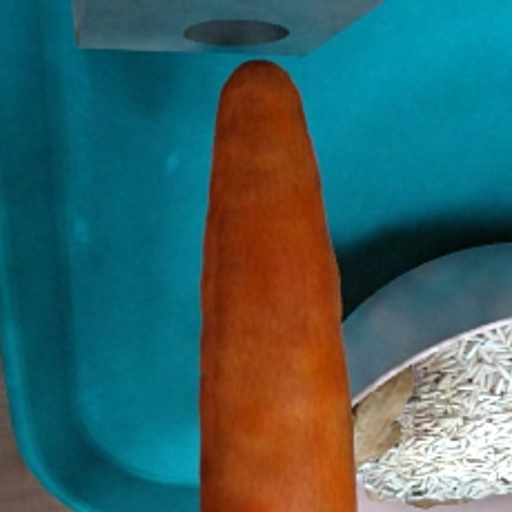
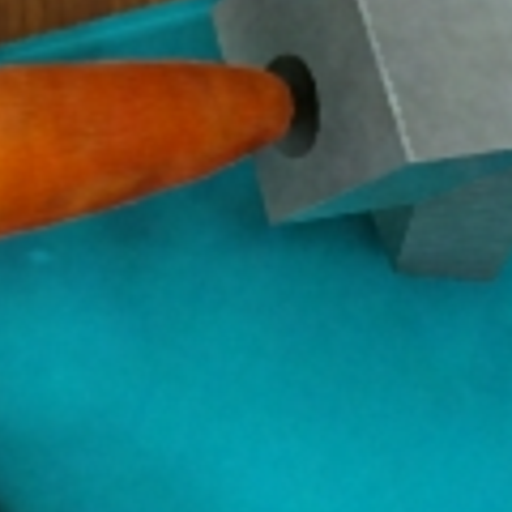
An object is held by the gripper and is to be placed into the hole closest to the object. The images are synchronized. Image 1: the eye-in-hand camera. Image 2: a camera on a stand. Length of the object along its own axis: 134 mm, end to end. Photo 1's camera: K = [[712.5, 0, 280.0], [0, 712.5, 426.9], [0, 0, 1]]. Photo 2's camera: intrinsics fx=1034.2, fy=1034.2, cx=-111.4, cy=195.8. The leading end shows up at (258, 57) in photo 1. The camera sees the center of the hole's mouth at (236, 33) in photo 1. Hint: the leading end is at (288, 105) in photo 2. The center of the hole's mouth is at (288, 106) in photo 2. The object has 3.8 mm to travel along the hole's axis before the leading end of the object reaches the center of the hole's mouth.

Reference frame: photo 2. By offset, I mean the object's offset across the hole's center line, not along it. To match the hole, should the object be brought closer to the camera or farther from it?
Farther

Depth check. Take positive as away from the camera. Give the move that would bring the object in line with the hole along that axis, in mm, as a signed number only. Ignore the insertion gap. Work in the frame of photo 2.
+5.5

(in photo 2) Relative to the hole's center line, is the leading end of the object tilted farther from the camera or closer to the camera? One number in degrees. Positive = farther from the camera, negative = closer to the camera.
0
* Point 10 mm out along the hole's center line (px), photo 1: (240, 117)
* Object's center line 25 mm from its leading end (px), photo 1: (265, 264)
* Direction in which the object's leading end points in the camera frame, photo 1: [-0.03, -0.96, -0.27]
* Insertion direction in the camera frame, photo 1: [-0.03, -0.96, -0.27]
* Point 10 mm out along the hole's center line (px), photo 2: (220, 115)
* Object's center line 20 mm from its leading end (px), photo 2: (142, 122)
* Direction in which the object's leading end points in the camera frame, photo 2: [0.96, -0.13, 0.23]
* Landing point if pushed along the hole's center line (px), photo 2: (315, 101)
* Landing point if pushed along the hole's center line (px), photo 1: (257, 22)

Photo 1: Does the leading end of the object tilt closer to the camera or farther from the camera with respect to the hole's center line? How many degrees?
0°
